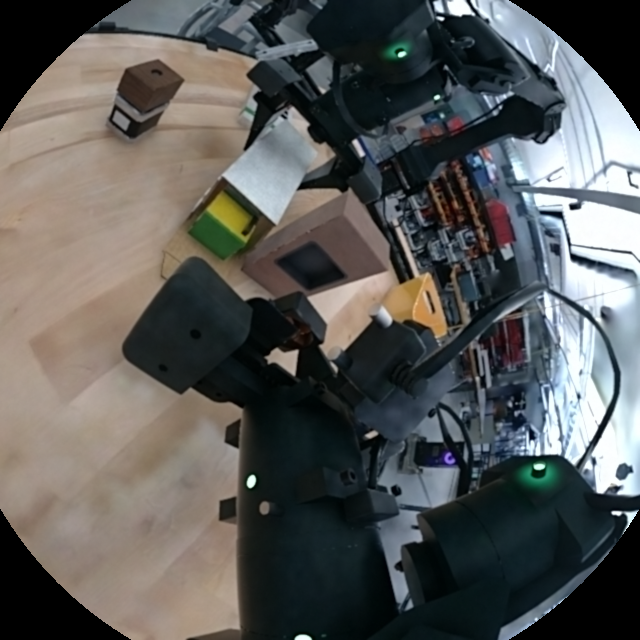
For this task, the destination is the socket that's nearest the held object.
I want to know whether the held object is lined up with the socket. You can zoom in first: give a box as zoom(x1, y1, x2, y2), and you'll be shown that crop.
zoom(240, 230, 390, 380)
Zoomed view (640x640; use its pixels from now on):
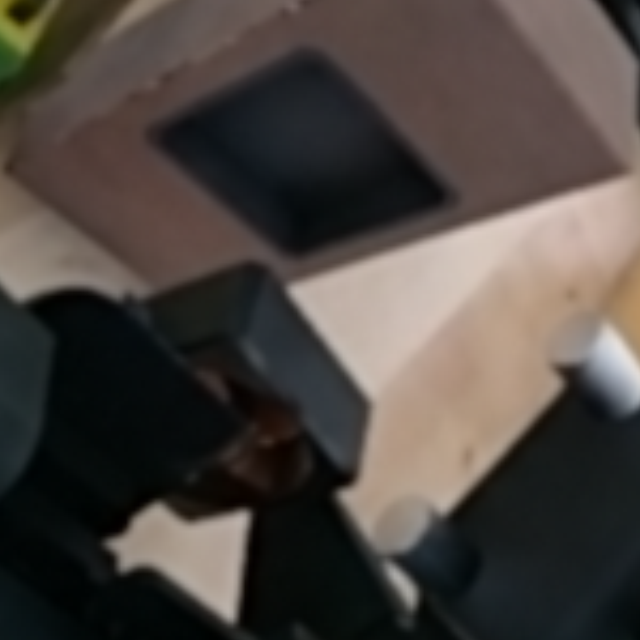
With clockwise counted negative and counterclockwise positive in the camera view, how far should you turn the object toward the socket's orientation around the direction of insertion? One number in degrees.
+7°
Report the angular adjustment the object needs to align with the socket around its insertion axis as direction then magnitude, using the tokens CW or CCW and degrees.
CCW 7
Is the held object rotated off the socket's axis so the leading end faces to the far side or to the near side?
Far side
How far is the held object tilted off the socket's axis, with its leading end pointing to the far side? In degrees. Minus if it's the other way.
12
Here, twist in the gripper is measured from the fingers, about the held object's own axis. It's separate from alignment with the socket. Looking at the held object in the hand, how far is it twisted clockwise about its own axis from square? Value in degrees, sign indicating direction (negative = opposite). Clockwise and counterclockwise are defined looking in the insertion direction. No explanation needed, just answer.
10
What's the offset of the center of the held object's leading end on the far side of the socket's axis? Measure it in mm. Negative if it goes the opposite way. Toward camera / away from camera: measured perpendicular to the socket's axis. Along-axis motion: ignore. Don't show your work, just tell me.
14.9
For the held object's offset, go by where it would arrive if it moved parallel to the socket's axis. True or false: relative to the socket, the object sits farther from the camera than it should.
True
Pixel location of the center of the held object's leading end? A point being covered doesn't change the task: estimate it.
x=230, y=362
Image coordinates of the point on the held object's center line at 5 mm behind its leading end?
x=224, y=381
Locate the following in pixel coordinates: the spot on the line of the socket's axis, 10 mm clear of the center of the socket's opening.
x=288, y=204
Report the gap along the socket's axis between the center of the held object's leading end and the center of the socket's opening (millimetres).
38.1 mm
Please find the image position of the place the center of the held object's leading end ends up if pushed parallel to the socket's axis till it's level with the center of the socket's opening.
x=277, y=207
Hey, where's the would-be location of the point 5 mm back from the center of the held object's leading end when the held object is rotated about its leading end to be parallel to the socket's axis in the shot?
x=223, y=384
